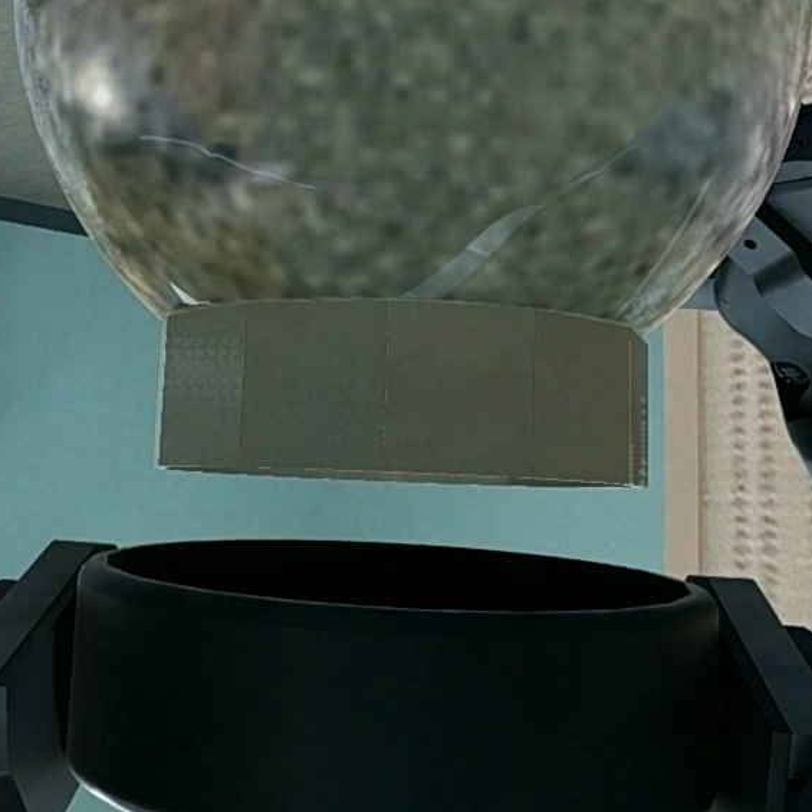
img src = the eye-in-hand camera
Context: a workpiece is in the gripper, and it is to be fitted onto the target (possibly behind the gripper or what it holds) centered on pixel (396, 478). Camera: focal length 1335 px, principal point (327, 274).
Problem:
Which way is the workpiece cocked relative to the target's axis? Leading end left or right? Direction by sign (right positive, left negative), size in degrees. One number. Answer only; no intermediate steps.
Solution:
0
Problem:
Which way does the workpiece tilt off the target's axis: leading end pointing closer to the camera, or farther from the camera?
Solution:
Closer
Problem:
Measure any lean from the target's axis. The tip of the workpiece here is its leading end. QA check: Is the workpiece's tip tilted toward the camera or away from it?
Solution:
The tip is tilted 4° toward the camera.
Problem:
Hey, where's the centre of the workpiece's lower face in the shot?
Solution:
(394, 568)
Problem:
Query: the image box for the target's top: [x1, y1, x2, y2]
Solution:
[152, 466, 646, 489]
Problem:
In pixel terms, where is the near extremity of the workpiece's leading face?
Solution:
(393, 611)
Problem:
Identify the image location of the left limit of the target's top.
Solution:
(152, 468)
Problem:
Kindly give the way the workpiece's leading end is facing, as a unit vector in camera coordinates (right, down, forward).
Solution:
[0.05, -0.99, 0.11]
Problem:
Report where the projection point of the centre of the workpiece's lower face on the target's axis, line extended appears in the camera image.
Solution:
(393, 562)
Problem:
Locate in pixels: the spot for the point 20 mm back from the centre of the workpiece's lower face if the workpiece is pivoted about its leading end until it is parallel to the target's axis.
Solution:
(388, 767)
